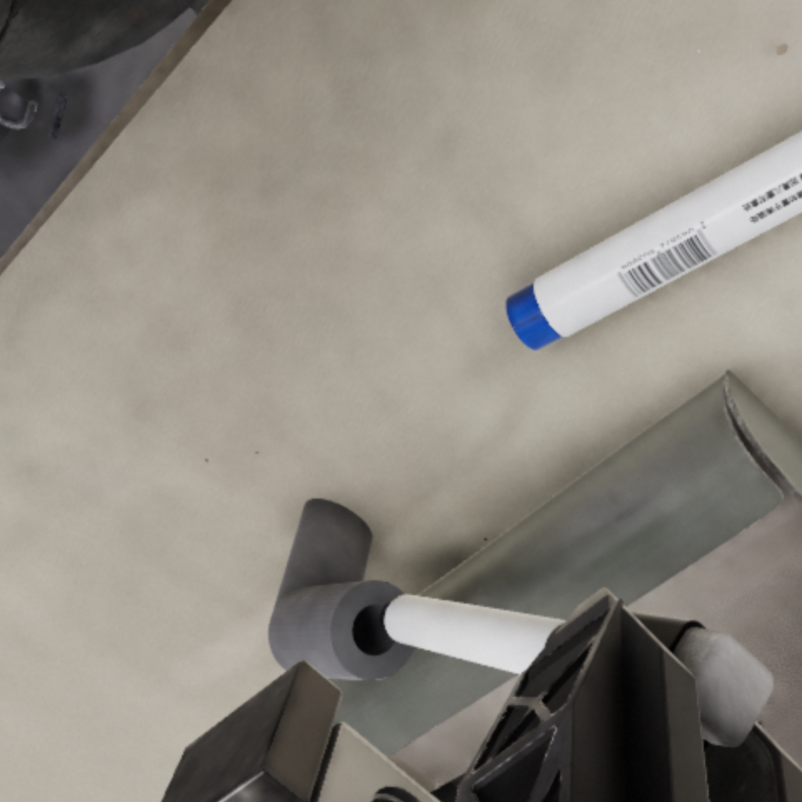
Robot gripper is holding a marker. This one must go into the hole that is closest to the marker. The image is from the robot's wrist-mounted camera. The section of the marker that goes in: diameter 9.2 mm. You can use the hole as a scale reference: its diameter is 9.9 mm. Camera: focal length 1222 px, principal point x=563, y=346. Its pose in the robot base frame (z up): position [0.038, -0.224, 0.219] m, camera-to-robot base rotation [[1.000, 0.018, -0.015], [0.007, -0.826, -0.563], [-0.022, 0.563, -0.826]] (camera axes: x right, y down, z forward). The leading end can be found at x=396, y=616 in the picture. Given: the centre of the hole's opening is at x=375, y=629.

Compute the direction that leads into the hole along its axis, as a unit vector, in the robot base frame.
[-0.57, -0.62, -0.54]
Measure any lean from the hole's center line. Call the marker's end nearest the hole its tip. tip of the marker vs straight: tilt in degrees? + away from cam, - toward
+6°
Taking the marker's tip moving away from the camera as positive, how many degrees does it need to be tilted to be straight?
-6°
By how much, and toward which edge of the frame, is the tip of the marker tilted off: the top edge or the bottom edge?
5° toward the top edge
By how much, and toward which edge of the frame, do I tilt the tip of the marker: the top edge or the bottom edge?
5° toward the bottom edge
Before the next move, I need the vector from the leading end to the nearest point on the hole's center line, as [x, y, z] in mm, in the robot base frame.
[-2.6, -0.4, 3.1]
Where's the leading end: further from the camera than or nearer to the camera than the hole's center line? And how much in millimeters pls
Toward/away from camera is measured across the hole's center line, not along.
further, 3.3 mm
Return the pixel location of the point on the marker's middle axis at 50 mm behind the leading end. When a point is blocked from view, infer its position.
x=507, y=640
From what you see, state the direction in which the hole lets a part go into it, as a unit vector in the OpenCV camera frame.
[-0.56, 0.20, 0.80]
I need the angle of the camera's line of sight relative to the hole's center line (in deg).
26°
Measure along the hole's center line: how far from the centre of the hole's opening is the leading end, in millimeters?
2.7 mm
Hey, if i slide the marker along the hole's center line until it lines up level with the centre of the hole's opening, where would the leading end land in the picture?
x=390, y=616
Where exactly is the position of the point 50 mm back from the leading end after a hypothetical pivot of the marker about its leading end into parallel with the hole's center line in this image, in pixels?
x=534, y=610
